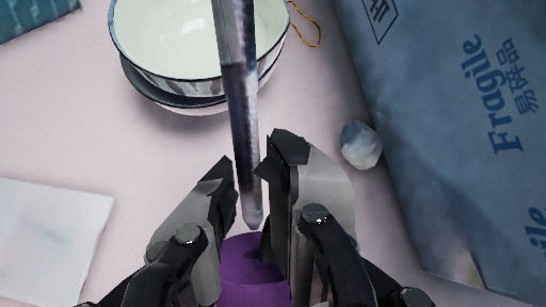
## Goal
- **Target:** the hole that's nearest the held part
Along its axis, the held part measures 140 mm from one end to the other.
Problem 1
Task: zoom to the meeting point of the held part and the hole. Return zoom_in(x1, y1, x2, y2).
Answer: zoom_in(190, 130, 330, 270)
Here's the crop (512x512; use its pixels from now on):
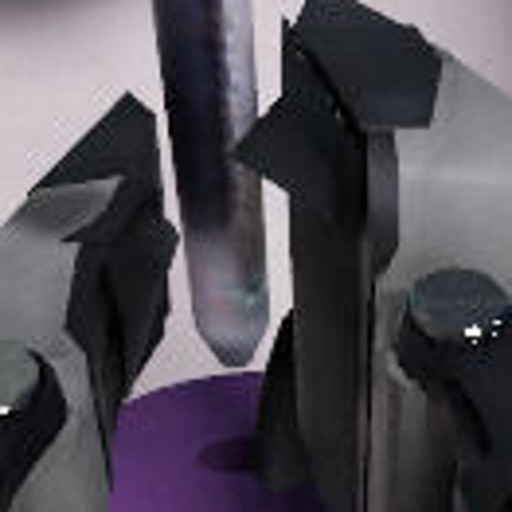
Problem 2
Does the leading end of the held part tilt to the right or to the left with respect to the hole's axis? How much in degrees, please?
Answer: right, 1°
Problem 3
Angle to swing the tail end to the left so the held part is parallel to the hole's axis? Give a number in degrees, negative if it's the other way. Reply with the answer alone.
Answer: -1
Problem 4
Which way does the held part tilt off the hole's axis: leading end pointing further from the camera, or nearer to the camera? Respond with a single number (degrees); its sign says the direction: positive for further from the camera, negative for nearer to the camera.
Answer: 30
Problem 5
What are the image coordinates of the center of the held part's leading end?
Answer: [236, 360]
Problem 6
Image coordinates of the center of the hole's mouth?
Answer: [245, 454]
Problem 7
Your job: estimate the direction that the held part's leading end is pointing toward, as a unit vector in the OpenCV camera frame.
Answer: [0.02, 0.73, 0.68]
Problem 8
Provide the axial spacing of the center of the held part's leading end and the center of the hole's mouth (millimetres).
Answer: 14.8 mm
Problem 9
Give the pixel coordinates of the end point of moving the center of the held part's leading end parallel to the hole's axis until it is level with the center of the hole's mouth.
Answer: [242, 452]
